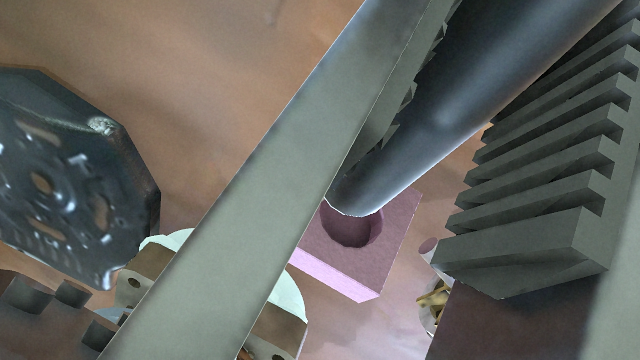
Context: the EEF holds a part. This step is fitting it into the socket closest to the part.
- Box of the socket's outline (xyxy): [319, 183, 383, 247]
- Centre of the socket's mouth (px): [352, 214]
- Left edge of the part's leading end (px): [316, 184]
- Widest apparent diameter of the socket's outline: 68 px
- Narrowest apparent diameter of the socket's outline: 61 px
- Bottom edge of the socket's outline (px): [353, 248]
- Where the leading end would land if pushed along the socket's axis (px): [318, 225]
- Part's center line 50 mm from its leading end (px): [478, 40]
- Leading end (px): [347, 189]

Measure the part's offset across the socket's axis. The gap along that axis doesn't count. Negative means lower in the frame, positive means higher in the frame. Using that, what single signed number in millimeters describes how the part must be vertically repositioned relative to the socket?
+4.6 mm

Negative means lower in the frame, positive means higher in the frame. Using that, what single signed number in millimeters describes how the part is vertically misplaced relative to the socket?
-4.6 mm
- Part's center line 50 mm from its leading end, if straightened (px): [448, 62]

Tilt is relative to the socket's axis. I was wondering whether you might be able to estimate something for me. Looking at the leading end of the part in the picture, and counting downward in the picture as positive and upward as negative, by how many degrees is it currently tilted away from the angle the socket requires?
+7°

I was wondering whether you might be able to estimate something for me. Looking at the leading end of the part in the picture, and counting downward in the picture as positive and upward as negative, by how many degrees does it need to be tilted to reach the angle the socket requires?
-7°
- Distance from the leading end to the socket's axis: 12.6 mm
